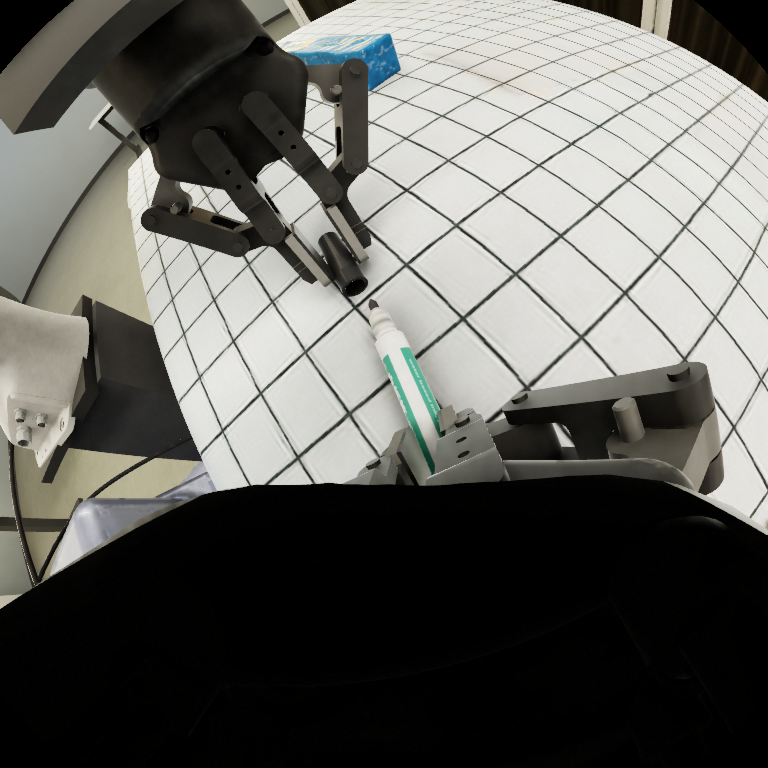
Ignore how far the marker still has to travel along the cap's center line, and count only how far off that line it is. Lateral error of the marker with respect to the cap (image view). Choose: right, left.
Right
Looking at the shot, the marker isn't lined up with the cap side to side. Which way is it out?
Right
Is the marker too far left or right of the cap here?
right
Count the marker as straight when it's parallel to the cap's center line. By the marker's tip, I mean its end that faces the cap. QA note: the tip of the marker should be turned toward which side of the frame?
Left
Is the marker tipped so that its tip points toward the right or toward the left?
Its tip points toward the right.
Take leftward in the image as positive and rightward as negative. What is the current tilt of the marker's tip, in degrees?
-4°
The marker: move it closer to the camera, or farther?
Farther
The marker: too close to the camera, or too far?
Too close
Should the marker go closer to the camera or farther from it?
Farther
